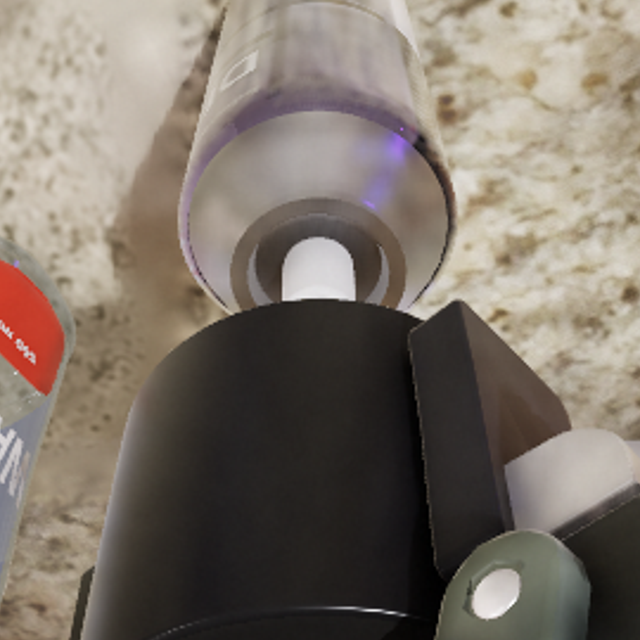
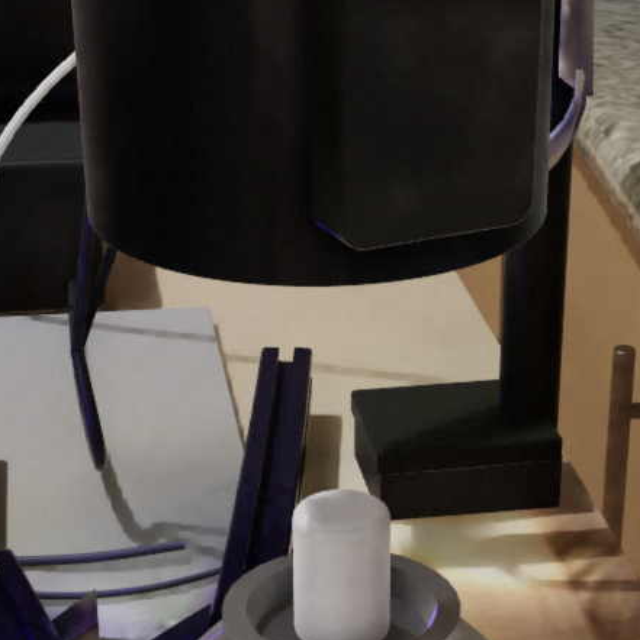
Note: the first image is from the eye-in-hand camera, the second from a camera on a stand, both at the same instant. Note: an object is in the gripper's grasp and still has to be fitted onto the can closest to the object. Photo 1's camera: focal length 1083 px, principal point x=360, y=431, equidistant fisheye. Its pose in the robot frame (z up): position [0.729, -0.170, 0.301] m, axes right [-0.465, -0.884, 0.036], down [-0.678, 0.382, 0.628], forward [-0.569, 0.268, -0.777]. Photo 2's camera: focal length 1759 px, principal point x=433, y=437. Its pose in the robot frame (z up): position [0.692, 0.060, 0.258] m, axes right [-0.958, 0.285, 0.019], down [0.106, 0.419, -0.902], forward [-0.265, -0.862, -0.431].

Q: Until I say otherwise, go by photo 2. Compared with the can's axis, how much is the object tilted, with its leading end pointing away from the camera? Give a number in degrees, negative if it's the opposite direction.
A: 0
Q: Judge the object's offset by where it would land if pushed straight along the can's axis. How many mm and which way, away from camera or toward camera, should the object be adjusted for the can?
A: 0.9 mm toward the camera.
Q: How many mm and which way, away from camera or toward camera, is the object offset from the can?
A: 0.9 mm away from the camera.
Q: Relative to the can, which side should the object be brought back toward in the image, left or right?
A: Right
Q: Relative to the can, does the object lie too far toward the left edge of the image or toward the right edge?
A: It lies too far toward the left edge.
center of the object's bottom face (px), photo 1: x=321, y=467
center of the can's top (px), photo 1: x=318, y=321
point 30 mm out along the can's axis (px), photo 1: x=319, y=442
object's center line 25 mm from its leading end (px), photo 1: x=321, y=613
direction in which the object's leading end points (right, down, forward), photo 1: [-0.03, -0.63, 0.78]
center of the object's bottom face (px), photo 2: x=319, y=206
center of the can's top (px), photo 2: x=341, y=507
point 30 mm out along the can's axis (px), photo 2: x=340, y=276
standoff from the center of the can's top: 38.2 mm
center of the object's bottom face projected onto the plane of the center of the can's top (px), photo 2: x=321, y=504
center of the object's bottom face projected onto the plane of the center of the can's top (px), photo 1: x=319, y=308
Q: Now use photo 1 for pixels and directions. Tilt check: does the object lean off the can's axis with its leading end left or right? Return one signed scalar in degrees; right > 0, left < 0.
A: 1
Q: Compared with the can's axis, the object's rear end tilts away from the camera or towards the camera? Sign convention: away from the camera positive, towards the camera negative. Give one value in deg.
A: 0
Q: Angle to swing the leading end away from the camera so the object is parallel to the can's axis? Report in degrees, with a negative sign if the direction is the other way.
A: 0
